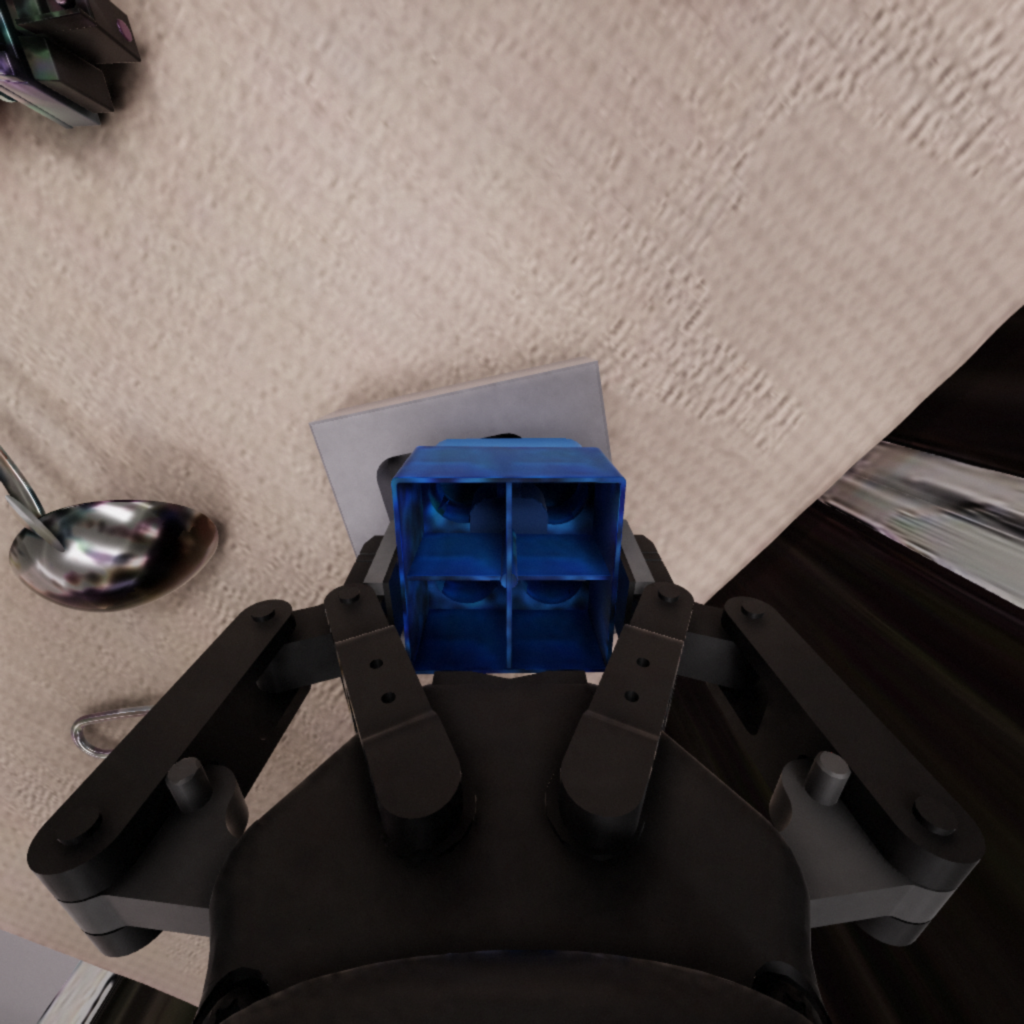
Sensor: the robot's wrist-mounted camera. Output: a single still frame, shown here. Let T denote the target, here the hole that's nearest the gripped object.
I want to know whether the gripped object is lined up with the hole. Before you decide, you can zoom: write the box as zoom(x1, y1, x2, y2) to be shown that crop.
zoom(280, 210, 770, 700)
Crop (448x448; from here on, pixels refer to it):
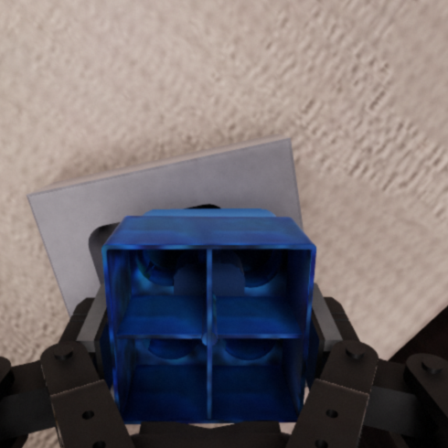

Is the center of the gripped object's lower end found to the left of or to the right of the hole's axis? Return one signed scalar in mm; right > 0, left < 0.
16.3

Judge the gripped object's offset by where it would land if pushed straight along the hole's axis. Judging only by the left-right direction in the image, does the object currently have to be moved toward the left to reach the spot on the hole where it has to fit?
Yes

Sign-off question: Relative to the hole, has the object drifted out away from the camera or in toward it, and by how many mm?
In toward the camera, 4.7 mm

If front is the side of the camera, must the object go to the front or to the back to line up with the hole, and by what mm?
To the back, 4.7 mm.

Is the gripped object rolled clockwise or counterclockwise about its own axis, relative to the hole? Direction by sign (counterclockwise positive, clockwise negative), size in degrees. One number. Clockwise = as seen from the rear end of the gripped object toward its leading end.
-12

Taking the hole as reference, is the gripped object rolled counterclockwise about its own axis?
no

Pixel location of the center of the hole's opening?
(170, 283)

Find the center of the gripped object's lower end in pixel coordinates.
(209, 278)

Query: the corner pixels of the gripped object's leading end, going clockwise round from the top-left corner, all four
(136, 208), (281, 208), (274, 340), (144, 341)

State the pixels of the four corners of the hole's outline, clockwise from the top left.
(82, 229), (224, 200), (251, 332), (123, 356)

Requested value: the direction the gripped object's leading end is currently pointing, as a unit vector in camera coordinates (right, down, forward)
[-0.01, -0.34, 0.94]

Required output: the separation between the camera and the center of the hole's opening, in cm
19.5 cm

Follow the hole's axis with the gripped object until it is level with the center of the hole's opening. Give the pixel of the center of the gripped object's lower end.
(209, 277)
